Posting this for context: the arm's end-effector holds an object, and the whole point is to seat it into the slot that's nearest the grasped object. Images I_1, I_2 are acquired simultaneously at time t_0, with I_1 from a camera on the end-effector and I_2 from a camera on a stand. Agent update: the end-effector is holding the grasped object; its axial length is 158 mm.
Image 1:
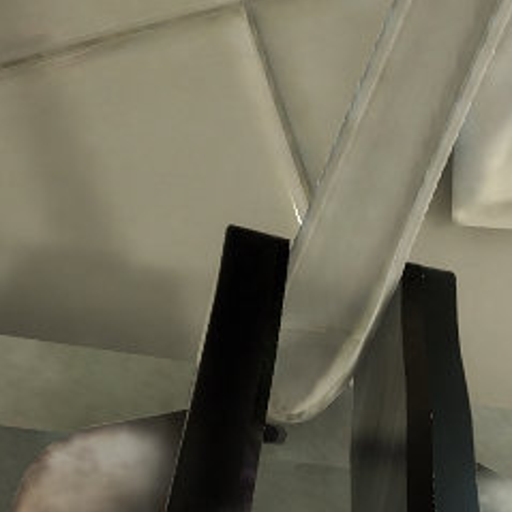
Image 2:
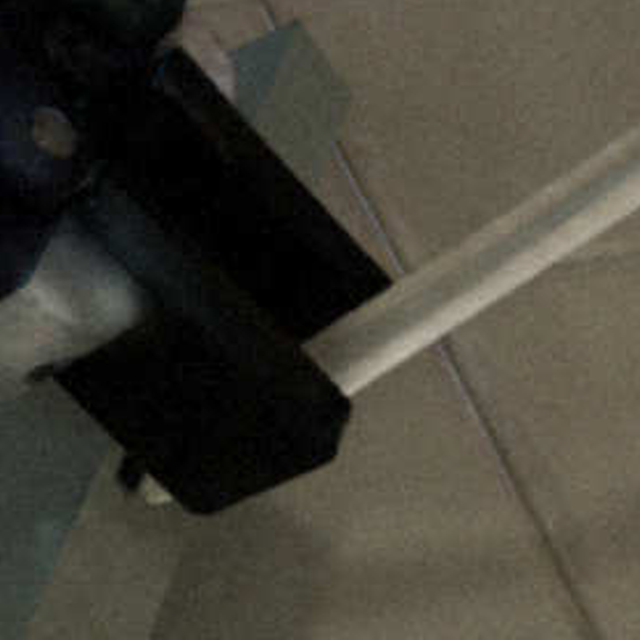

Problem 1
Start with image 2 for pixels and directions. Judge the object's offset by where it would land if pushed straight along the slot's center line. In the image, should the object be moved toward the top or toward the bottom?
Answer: Top

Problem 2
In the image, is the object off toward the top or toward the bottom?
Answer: Bottom

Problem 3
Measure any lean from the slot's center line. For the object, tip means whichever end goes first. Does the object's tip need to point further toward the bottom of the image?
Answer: No

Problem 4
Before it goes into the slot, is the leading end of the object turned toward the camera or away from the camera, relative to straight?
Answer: away

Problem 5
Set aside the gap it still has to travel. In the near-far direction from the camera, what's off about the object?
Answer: It's too near the camera.

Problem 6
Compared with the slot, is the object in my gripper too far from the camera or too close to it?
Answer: It's too close to the camera.

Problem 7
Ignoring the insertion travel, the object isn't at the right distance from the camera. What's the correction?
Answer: Move it farther from the camera.
